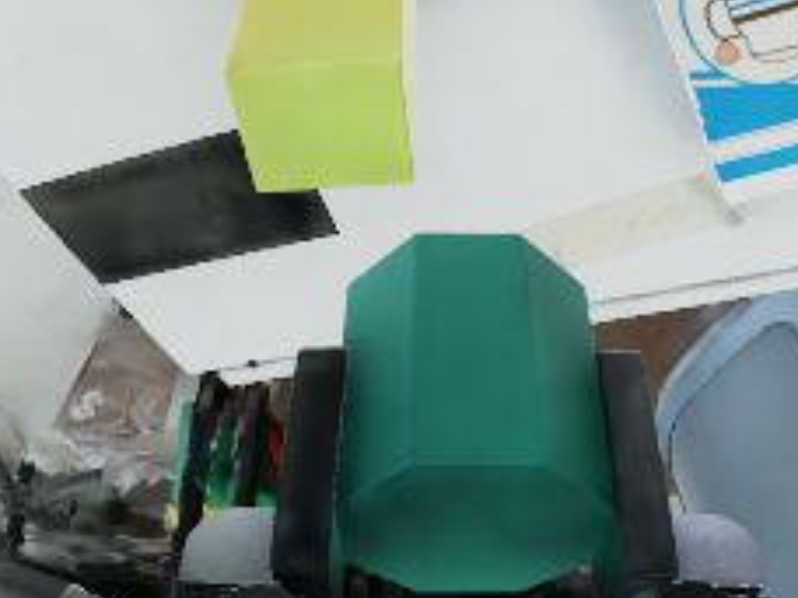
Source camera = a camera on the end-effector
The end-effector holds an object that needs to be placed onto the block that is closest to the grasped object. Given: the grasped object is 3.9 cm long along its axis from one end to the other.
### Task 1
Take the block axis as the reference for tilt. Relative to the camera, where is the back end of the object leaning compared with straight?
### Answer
Toward the camera

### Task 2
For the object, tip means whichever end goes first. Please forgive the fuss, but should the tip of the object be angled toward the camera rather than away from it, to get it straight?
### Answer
Yes

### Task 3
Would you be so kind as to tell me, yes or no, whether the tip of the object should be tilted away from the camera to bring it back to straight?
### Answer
No

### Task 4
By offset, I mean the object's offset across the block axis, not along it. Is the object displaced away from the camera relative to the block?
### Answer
Yes

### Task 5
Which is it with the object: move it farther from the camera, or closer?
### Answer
Move it closer to the camera, 11.2 mm.

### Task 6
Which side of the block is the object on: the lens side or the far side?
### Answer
the far side

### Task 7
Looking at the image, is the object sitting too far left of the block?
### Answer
No

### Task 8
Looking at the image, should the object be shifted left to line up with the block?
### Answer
Yes

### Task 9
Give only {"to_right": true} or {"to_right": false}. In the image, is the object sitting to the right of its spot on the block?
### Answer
{"to_right": true}
